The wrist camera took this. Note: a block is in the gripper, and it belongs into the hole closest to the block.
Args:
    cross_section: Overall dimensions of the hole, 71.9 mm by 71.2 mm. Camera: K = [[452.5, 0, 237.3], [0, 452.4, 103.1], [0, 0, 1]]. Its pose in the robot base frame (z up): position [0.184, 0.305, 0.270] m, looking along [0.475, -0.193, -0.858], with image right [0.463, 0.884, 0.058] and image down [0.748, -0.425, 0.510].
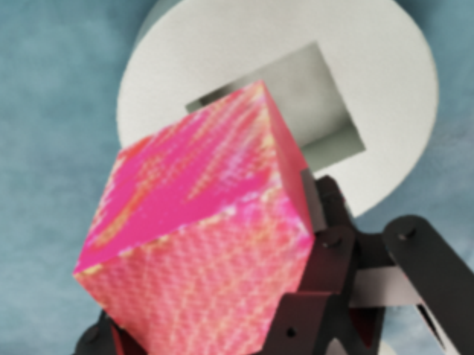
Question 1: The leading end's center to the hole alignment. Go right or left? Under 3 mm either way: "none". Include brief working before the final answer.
Leading end at (227, 176), hole at (279, 128)
Gap along the axis ≈ 34.2 mm
Pushed straight in, it lands at (224, 132)
Its miss has a component of 54.6 px left
Scale that way ≈ 1.98 px/mm
Offset = 54.6 / 1.98 = 27.6 mm
Answer: right
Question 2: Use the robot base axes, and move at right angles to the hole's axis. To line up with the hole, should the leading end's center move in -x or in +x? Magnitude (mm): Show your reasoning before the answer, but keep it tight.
Move right ≈ 27.6 mm, along [0.34, 0.94, 0.00]
Move away from the camera ≈ 2.7 mm, along [0.94, -0.34, 0.00]
x: 27.6 × 0.34 + 2.7 × 0.94 = 11.9 mm
Answer: 11.9 mm +x
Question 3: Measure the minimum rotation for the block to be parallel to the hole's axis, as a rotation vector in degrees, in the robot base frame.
[1, 5, 0]
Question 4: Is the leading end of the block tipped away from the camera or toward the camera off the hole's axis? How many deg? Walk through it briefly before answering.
If it were straight, the block would be seen about 40° from end-on
It's seen about 35° from end-on
Its rear end leans 40 - 35 = 5° toward the camera, so its leading end points away from the camera
Answer: 5° away
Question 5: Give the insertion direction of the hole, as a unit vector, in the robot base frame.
[0.00, 0.00, -1.00]
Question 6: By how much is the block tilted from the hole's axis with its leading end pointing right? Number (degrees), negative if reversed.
1
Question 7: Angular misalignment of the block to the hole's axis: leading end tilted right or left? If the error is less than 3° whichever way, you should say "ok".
ok
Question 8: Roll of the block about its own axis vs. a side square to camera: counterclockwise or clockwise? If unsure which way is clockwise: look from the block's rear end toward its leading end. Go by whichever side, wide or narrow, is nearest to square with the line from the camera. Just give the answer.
counterclockwise
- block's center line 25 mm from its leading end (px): (228, 213)
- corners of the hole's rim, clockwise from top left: (181, 105), (316, 39), (368, 149), (248, 201)
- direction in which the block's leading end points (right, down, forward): [-0.03, -0.43, 0.90]
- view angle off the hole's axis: 35°
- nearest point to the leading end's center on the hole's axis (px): (289, 171)
